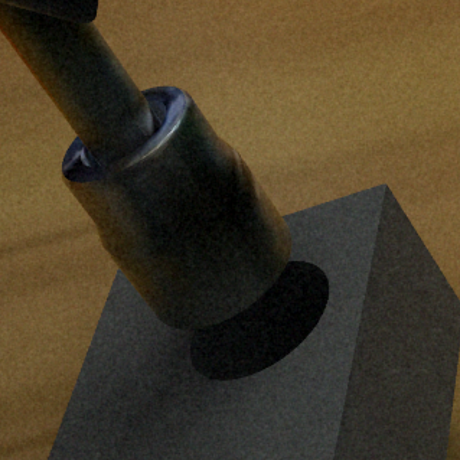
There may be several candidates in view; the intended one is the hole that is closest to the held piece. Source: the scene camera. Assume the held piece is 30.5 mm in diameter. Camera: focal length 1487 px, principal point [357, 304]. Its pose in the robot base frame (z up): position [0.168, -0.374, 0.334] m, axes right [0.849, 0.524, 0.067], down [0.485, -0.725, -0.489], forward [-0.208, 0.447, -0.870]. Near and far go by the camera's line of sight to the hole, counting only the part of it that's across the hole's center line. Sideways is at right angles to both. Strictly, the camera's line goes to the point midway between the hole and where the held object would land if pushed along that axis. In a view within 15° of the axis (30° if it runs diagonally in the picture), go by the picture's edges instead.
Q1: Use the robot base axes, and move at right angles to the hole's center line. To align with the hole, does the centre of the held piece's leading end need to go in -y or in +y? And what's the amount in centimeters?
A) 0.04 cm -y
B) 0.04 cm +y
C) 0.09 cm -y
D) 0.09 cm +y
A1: C
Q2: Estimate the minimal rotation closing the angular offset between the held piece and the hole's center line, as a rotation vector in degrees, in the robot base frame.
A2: [1, 0, 1]
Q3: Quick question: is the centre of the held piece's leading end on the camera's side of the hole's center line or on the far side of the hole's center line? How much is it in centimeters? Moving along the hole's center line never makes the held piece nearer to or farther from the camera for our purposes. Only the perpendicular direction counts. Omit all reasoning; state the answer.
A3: Far side, 0.19 cm
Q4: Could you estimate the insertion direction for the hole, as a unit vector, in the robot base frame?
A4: [0.60, 0.01, -0.80]
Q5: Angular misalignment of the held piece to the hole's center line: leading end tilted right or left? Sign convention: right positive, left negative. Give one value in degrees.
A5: -1
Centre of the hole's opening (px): [258, 318]
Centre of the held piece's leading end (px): [224, 273]
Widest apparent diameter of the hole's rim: 161 px
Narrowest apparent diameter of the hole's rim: 88 px
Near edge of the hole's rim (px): [286, 355]
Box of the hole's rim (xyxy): [190, 261, 329, 379]
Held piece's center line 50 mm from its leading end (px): [79, 72]
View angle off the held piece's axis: 60°
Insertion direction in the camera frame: [0.46, 0.68, 0.57]
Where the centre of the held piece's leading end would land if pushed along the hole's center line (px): [255, 314]
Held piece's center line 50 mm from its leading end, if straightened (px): [76, 75]
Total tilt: 1°
